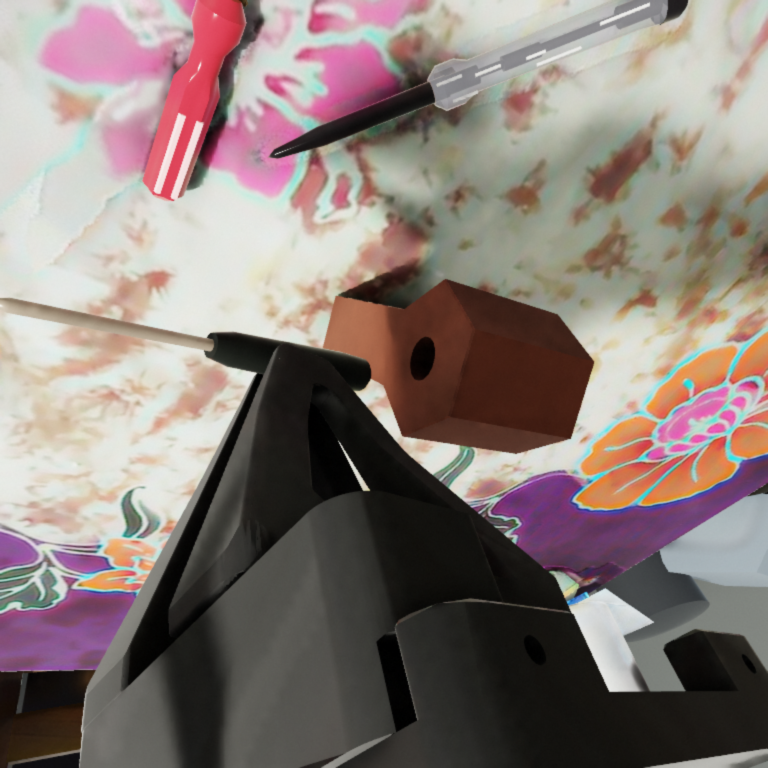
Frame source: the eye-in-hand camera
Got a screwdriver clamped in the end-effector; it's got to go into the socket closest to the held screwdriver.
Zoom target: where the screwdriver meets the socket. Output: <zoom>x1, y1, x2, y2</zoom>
<zoom>290, 310, 440, 460</zoom>
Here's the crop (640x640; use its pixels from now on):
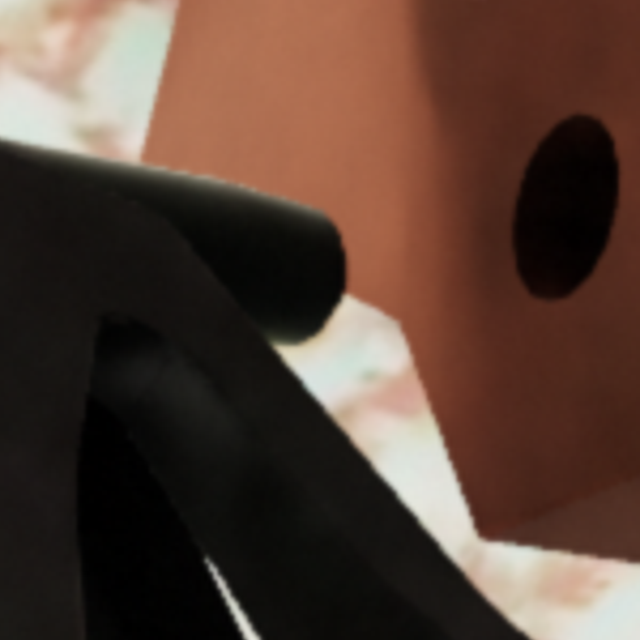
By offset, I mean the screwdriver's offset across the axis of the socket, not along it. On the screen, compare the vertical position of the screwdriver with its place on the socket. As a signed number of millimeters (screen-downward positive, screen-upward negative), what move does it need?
-8.4 mm
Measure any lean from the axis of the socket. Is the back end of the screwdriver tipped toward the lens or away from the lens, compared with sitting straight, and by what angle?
Toward the lens, 18°
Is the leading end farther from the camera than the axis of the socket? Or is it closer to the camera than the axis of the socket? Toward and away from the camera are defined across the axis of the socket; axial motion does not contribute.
farther
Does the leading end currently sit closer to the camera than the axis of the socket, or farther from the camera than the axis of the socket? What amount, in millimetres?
farther, 4.1 mm
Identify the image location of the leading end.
x=316, y=280
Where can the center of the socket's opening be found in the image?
x=564, y=207
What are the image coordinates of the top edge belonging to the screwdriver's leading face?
x=330, y=216
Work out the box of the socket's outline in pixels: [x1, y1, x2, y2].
[513, 112, 618, 302]
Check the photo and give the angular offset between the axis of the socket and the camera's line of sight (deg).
59 degrees
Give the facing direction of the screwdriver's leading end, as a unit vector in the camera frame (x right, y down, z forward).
[0.68, 0.13, 0.72]
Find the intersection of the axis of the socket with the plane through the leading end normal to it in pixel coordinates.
x=369, y=162
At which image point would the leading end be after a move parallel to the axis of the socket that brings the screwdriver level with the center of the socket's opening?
x=508, y=319
